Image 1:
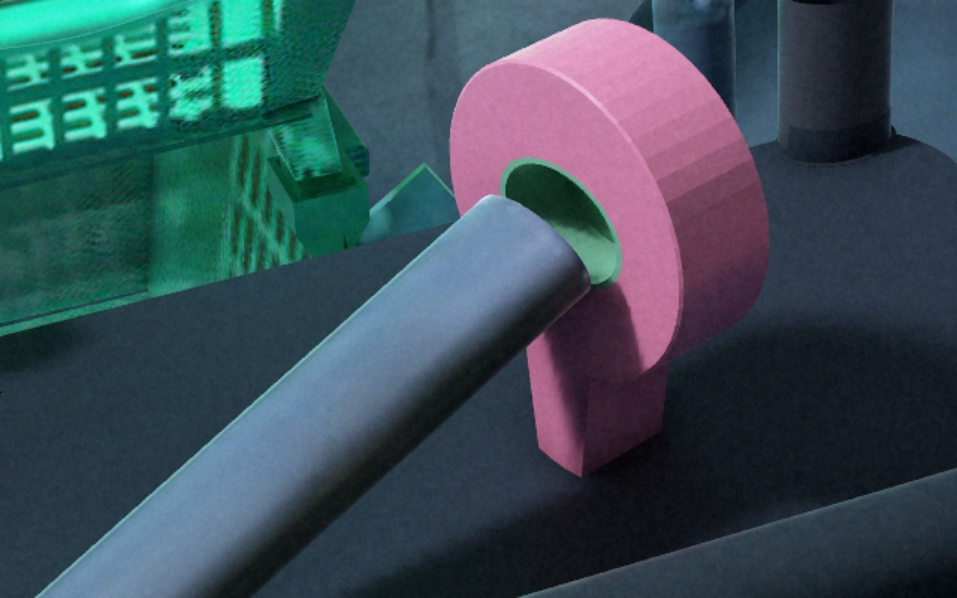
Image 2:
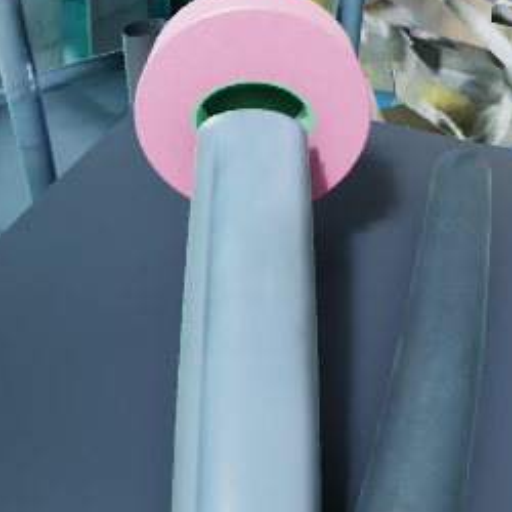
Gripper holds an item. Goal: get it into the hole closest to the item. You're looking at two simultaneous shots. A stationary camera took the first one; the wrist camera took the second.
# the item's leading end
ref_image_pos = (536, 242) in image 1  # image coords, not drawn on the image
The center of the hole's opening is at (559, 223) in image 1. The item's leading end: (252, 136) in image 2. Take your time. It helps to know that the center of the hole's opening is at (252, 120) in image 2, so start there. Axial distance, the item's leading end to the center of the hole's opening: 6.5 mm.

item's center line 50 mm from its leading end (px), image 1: (366, 396)
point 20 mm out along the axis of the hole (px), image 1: (488, 260)
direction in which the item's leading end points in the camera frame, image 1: [0.71, -0.64, 0.31]
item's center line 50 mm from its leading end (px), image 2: (249, 284)
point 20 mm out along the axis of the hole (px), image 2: (252, 154)
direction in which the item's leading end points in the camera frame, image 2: [0.02, -0.87, 0.49]
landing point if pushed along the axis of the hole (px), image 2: (252, 126)
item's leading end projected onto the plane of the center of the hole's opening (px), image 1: (559, 231)
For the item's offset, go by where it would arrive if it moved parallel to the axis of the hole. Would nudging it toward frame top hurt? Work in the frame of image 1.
No
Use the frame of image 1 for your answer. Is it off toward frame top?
No
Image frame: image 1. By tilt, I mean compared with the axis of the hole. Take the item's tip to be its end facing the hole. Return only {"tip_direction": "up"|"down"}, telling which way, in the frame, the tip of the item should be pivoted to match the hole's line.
{"tip_direction": "down"}
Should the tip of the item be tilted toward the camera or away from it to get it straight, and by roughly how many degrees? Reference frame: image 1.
Away from the camera, 12°
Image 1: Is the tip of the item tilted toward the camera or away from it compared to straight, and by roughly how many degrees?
Toward the camera, 12°
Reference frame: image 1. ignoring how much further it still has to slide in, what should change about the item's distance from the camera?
make it closer
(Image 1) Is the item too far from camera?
Yes
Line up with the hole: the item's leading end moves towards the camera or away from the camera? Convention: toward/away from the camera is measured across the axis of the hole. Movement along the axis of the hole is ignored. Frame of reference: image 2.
towards
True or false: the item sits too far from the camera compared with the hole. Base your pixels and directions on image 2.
True
